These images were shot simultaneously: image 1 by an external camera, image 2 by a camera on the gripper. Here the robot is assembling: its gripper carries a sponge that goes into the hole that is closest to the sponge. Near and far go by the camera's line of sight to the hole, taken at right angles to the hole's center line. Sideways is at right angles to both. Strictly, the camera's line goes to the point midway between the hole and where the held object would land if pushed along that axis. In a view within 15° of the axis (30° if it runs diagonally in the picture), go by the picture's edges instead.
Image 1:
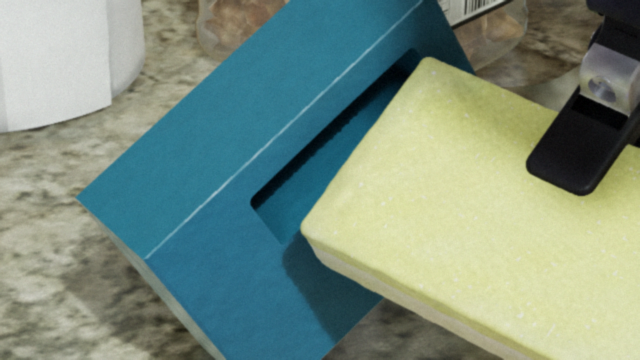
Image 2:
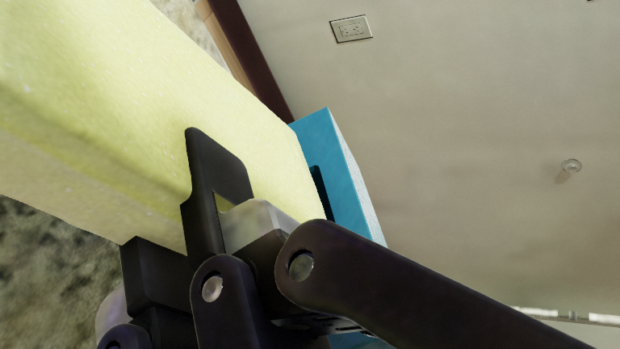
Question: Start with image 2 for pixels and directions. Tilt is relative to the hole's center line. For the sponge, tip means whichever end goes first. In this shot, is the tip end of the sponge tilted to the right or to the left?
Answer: It's tilted to the right.
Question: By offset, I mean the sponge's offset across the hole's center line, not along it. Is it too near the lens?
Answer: Yes
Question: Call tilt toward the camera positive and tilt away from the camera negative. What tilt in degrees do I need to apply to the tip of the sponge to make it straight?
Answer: +9°
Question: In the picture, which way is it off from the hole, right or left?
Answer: right
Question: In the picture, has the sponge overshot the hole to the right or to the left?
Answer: It has overshot to the right.
